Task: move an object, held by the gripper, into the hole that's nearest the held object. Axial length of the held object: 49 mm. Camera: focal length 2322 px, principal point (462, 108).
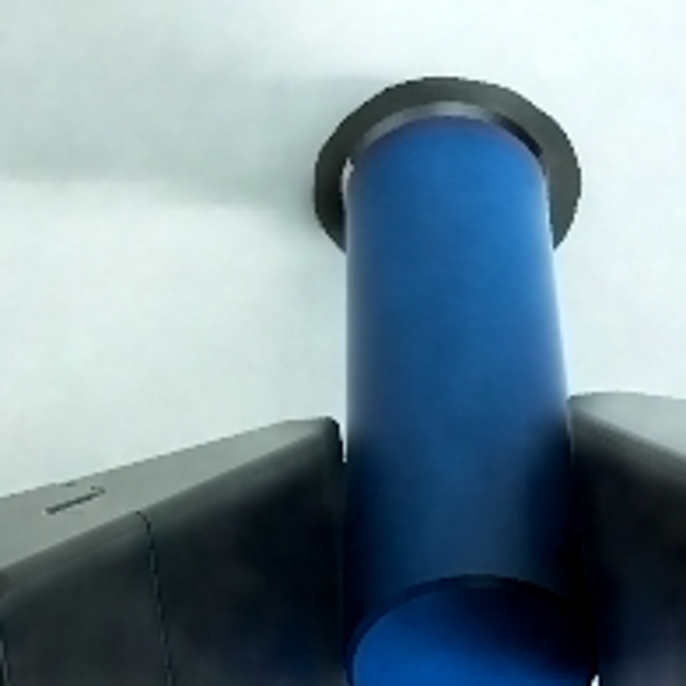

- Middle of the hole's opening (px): (446, 188)
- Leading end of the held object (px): (445, 193)
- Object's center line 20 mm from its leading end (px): (454, 359)
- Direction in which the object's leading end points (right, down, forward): [-0.04, -0.58, 0.82]
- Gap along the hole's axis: 3.0 mm

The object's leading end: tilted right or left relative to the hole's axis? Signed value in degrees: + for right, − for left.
0

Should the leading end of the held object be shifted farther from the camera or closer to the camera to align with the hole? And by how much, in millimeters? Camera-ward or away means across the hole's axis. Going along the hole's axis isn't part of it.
1.8 mm farther

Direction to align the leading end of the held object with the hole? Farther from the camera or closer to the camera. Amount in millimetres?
1.8 mm farther

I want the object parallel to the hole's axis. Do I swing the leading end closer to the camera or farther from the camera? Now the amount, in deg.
0 deg

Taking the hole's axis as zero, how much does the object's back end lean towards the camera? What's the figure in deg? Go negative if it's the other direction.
0
